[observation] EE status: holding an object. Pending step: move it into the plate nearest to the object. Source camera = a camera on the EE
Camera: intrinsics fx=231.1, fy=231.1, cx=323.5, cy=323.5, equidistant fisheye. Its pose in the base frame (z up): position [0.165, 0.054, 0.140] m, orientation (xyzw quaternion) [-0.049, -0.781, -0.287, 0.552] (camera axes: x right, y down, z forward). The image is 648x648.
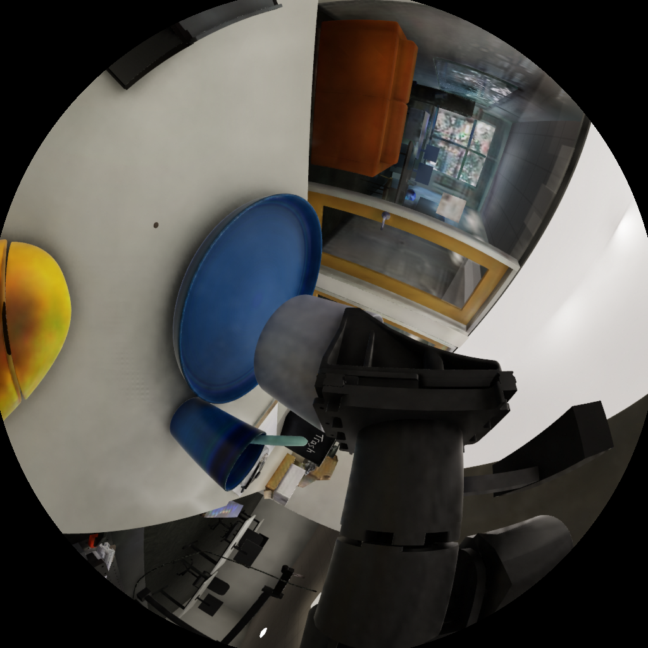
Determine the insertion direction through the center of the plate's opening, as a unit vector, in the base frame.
[0.00, 0.00, -1.00]
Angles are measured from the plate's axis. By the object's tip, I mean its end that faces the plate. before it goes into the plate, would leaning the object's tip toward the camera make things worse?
no
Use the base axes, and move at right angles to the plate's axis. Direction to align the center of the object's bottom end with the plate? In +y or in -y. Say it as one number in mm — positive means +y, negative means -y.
-27.4
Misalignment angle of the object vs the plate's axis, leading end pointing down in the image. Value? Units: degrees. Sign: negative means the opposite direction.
1
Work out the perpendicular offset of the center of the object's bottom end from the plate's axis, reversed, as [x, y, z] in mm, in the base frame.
[-9.3, -27.4, 0.0]
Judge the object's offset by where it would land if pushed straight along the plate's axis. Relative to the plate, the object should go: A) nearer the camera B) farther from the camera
A
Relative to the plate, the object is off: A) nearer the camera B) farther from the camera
B
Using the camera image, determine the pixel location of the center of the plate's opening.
(269, 306)
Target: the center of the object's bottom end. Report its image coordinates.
(290, 344)
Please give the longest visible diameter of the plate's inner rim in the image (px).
220 px
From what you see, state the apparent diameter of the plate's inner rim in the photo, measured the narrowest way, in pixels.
114 px
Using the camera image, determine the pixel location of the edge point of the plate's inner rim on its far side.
(299, 325)
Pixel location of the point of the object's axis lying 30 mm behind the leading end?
(313, 355)
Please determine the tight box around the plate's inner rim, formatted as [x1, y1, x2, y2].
[181, 196, 320, 401]
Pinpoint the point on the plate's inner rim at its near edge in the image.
(201, 263)
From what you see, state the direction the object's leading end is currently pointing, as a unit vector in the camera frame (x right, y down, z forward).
[-0.83, -0.32, 0.46]
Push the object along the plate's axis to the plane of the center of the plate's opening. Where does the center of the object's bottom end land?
(262, 330)
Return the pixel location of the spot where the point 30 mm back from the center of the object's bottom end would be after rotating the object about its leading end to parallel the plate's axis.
(315, 356)
